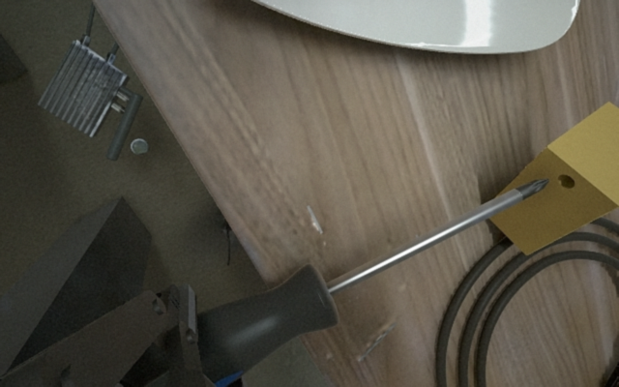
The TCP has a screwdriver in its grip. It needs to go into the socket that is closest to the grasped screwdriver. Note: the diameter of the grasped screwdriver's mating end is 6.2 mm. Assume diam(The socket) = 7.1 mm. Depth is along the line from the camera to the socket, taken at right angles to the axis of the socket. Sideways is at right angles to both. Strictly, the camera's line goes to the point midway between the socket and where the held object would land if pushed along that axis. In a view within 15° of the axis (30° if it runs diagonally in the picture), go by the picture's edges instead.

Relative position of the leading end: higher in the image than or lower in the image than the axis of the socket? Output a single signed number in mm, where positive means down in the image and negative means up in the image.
-4.9

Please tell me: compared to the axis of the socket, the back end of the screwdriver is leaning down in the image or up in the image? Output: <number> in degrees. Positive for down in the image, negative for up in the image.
-10

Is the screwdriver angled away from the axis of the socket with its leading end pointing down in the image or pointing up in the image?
Down

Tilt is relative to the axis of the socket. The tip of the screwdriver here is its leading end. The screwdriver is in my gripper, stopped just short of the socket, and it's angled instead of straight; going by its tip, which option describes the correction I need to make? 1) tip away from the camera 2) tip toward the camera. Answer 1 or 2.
1

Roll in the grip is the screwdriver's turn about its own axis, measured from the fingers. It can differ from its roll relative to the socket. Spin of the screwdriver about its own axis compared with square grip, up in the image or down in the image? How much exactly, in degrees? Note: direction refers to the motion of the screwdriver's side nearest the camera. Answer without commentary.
Up, 19°
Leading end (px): [548, 179]
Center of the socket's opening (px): [566, 181]
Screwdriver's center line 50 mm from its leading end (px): [445, 231]
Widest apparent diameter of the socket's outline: 19 px
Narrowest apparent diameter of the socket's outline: 12 px
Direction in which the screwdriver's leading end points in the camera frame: [0.89, -0.45, 0.00]
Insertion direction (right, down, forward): [0.83, -0.52, 0.21]
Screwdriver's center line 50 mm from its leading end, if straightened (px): [464, 242]
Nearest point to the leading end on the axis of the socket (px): [558, 187]
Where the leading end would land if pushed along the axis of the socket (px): [556, 173]
